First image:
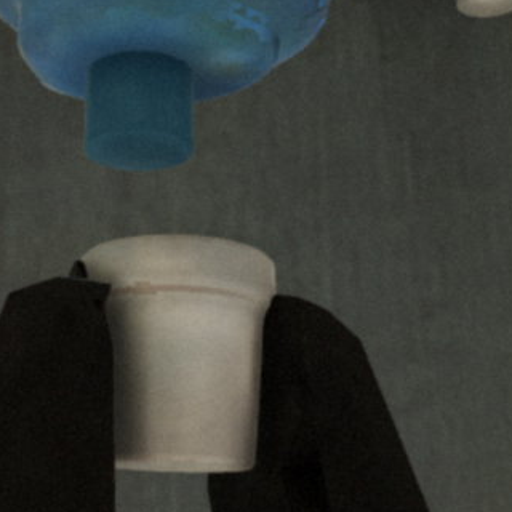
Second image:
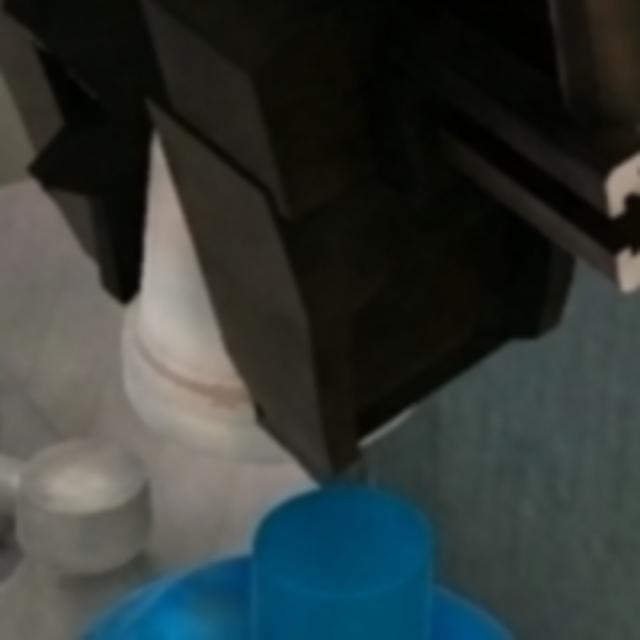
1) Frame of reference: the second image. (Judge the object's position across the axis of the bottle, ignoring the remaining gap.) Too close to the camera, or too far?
Too far.
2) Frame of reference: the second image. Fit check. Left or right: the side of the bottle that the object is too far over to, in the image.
Left
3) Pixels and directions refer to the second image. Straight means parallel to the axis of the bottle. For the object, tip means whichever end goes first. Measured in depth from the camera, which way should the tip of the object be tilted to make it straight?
Toward the camera
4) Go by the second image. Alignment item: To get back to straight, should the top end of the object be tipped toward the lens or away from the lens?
The top end should be tipped 3° away from the lens.
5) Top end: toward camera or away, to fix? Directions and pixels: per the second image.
away
